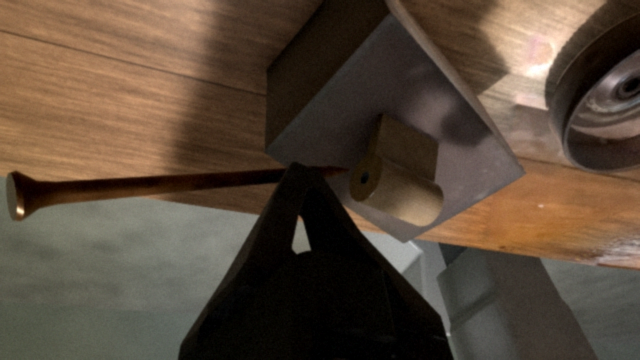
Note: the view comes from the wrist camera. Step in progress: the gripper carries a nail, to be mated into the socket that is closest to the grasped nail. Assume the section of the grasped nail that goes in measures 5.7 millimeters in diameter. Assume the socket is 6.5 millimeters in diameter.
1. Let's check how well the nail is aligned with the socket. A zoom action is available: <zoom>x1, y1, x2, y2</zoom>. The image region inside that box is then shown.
<zoom>310, 110, 410, 210</zoom>
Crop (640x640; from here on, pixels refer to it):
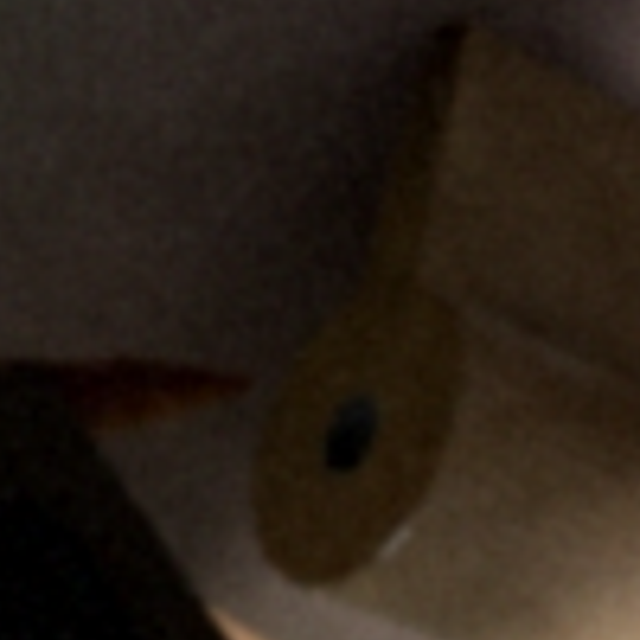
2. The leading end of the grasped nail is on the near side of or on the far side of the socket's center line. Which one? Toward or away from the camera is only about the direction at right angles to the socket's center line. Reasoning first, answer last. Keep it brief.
Leading end at (244,383), socket at (350,434)
Gap along the axis ≈ 12.2 mm
Pushed straight in, it lands at (367,437)
Its miss has a component of 16.9 px to the near side
Scale that way ≈ 7.0 px/mm
Offset = 16.9 / 7.0 = 2.4 mm
Answer: near side
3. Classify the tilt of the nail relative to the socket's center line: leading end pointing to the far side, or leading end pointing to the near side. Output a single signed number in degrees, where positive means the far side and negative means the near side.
25
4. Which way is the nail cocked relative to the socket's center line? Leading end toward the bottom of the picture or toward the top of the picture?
up
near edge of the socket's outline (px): (372,443)
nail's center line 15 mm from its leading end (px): (116,393)
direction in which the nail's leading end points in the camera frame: [0.67, -0.07, 0.74]
